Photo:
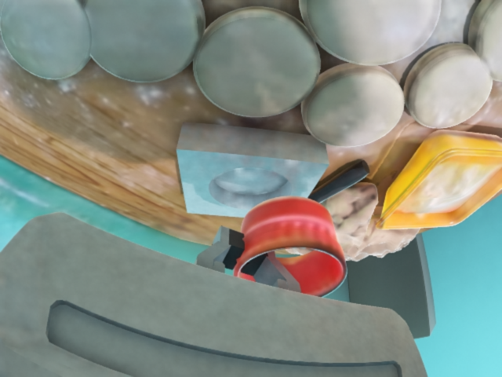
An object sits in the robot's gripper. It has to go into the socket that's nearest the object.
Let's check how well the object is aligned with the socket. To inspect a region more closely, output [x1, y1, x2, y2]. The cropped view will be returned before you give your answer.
[180, 120, 430, 370]
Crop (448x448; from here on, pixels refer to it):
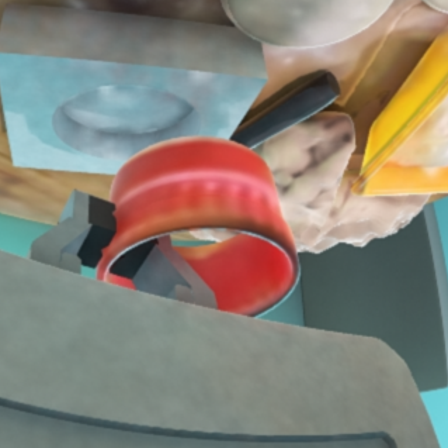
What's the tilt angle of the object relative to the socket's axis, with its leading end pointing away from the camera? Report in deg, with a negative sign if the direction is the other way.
+21
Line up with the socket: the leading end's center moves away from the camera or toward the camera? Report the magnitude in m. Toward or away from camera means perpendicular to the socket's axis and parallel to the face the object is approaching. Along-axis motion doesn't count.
away, 0.0156 m
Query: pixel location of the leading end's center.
[192, 199]
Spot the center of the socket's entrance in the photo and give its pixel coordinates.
[126, 127]
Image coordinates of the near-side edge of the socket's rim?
[120, 84]
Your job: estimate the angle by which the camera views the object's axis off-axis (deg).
48 degrees
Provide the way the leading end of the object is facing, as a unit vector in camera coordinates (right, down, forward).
[0.04, -0.62, 0.78]
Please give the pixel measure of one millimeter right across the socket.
2.1
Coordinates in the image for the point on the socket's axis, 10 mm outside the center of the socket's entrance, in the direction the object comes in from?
[125, 147]
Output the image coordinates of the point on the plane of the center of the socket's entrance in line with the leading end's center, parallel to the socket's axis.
[188, 108]
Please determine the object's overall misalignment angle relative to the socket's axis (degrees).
21 degrees
